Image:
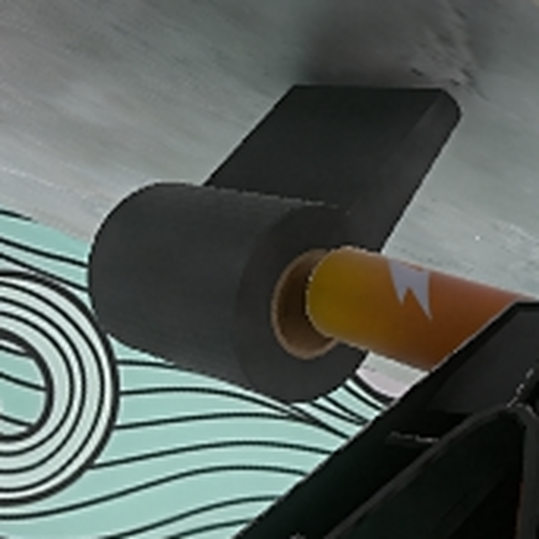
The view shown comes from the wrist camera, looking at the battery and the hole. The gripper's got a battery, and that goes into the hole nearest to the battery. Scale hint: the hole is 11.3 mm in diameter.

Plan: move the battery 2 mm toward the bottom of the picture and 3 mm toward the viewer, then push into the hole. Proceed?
Not yet. That move goes the wrong way. Tilt the battery's back end 3° toward the top of the picture, pivoting on its leading end. Shift the battery 2 mm toward the bottom of the picture and 3 mm away from the viewer. Then slide it straight in.
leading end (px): (337, 290)
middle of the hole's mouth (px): (314, 303)
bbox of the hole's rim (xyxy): [276, 256, 350, 351]
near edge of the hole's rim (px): (278, 295)
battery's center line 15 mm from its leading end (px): (433, 321)
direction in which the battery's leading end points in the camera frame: [-0.72, -0.10, 0.69]
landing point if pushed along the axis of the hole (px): (302, 282)
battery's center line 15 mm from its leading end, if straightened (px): (433, 312)
